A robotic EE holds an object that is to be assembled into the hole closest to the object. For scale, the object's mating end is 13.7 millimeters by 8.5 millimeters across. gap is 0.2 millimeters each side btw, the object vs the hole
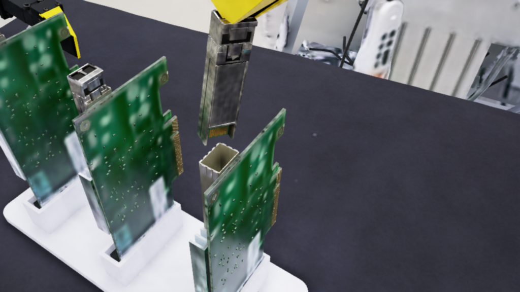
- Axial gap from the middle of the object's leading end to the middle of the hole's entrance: 4.8 mm
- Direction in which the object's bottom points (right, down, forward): [-0.18, 0.73, 0.66]

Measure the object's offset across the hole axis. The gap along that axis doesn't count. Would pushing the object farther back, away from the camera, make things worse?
Yes
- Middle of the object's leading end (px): x=215, y=137
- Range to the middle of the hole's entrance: 19.0 cm
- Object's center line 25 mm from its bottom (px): x=222, y=89

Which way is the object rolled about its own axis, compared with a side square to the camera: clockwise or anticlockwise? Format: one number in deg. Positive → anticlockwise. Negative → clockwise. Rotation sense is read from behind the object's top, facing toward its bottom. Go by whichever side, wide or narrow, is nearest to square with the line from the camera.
30

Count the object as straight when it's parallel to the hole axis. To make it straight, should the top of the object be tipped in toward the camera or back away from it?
It should be tipped 2 degrees in toward the camera.

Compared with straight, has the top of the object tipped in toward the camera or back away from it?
It has tipped 2 degrees back away from the camera.
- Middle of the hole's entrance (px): x=219, y=157
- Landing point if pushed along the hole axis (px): x=215, y=145
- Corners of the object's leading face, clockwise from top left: x=196, y=134, x=225, y=128, x=234, y=141, x=204, y=147
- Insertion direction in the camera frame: [-0.04, 0.70, 0.71]

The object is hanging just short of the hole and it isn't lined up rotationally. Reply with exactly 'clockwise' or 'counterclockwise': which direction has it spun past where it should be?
clockwise

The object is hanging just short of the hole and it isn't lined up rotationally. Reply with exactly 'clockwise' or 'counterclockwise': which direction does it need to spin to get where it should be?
counterclockwise
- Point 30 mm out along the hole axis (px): x=217, y=102

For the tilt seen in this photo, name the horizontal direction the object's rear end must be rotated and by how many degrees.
Left, 8°

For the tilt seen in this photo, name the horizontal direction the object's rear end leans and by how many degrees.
Right, 8°
